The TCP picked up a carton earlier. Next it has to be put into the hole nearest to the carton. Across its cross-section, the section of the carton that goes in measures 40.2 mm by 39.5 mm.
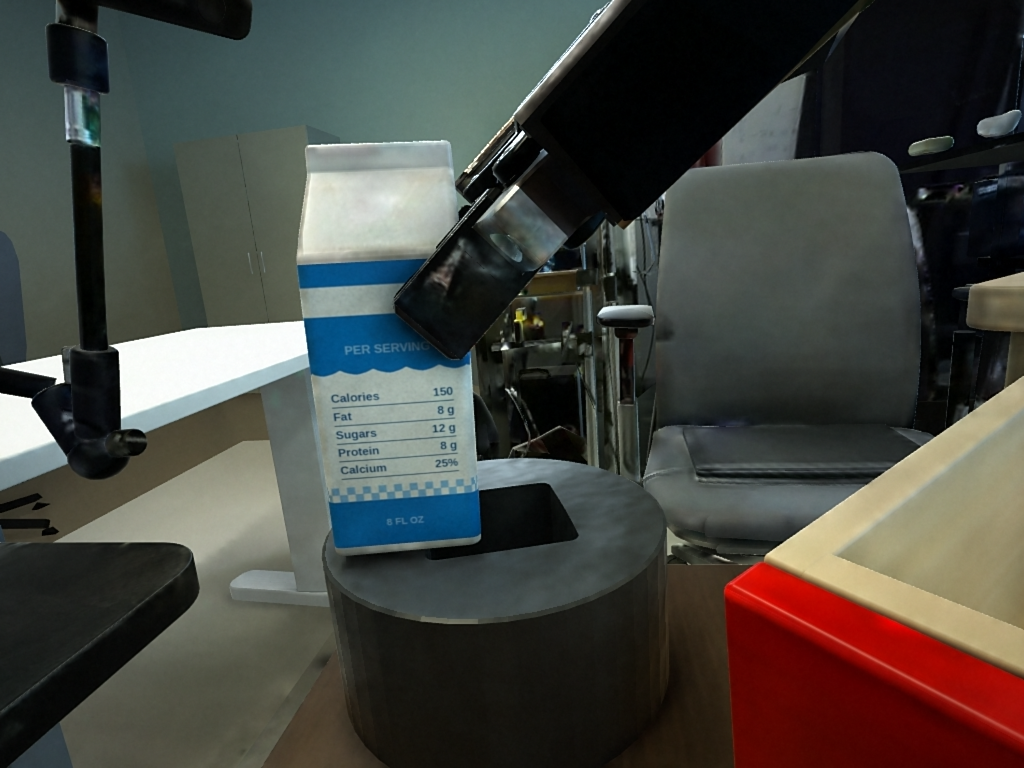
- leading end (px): (414, 520)
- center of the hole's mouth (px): (494, 516)
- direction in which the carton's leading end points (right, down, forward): [0.05, 0.97, 0.22]
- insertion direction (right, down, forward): [0.08, 0.97, 0.22]
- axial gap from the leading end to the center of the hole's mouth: 2.8 mm
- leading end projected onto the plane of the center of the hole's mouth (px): (415, 528)
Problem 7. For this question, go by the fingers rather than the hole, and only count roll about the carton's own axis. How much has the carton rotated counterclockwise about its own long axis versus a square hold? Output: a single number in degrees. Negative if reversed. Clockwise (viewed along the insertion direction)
-7.8
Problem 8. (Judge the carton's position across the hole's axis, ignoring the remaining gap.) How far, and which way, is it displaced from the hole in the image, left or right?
24.2 mm left
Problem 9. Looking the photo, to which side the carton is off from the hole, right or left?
Left
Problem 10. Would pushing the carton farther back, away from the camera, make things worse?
No
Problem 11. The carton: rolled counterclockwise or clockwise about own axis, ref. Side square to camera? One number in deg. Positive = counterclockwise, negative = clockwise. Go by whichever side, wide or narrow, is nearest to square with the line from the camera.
-7.0
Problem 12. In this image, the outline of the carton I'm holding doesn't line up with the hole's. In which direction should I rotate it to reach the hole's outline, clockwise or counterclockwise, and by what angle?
Counterclockwise, 3.7°.
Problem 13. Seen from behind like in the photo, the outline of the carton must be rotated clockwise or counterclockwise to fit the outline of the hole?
counterclockwise
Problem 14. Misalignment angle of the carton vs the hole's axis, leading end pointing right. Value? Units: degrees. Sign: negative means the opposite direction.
-1.3
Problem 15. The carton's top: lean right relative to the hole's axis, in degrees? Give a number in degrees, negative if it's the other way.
1.3
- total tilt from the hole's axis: 1.3°
